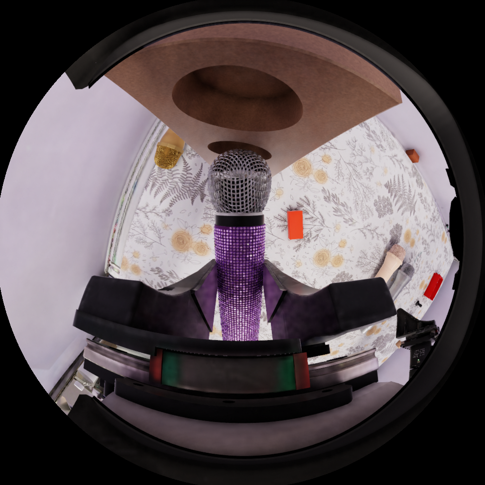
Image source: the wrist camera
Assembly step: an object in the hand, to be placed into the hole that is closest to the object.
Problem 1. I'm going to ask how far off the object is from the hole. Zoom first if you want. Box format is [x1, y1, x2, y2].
[90, 100, 350, 360]
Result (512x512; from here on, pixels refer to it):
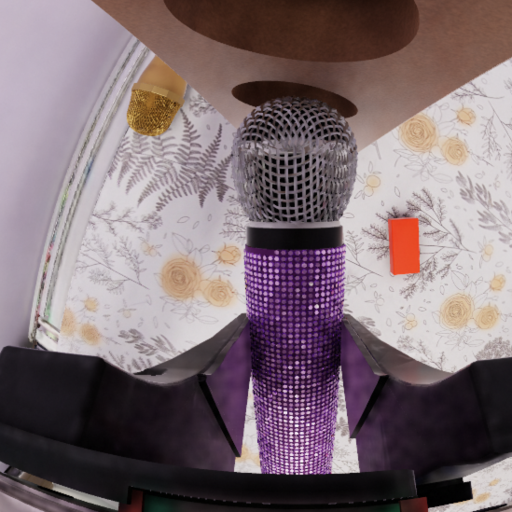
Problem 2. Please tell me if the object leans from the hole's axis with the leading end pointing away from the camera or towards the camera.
away
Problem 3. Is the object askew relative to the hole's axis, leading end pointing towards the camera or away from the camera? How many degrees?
away, 2°
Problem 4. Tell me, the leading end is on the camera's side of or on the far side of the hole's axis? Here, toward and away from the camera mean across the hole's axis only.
camera's side
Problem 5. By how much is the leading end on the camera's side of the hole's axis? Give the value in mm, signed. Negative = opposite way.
7.8
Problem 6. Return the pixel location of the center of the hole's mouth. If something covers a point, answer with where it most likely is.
(294, 102)
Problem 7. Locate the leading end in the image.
(294, 99)
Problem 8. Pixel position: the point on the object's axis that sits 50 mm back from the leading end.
(294, 217)
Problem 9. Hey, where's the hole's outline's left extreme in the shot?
(231, 94)
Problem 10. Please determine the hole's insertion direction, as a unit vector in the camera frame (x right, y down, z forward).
[0.16, -0.95, -0.26]
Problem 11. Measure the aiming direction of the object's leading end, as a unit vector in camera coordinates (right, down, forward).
[0.00, -0.97, -0.23]
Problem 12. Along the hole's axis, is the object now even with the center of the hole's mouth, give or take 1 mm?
yes
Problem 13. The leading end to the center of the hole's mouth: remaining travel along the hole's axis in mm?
0.7 mm
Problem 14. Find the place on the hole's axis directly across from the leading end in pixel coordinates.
(294, 103)
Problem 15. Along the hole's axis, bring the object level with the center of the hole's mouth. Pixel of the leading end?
(294, 97)
